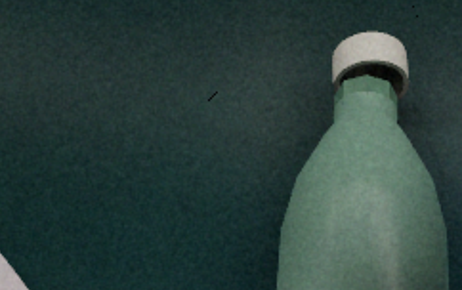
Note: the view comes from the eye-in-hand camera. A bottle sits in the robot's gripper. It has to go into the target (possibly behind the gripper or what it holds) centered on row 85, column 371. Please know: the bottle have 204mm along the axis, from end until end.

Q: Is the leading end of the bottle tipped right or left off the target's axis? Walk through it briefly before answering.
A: Leading end at (365, 96)
50 mm back along its center line: (363, 204)
If it were straight, that would be at (372, 204)
The difference has a component of 8.2 px left
At about 2.69 px/mm, that's 8.2 / 2.69 = 3.0 mm
Its back end leans asin(3.0 / 50) = 3° that way, so its leading end points right
Answer: Right
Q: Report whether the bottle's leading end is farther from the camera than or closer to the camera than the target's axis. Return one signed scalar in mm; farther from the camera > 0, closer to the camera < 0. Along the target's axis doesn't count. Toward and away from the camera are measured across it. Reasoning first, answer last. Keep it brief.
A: Leading end at (365, 96), target at (371, 85)
Gap along the axis ≈ 4.3 mm
Pushed straight in, it lands at (365, 87)
Its miss has a component of 1.2 px farther from the camera
Scale that way ≈ 1.62 px/mm
Offset = 1.2 / 1.62 = 0.7 mm
Answer: 0.7
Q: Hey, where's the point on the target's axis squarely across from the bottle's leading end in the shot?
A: (371, 94)
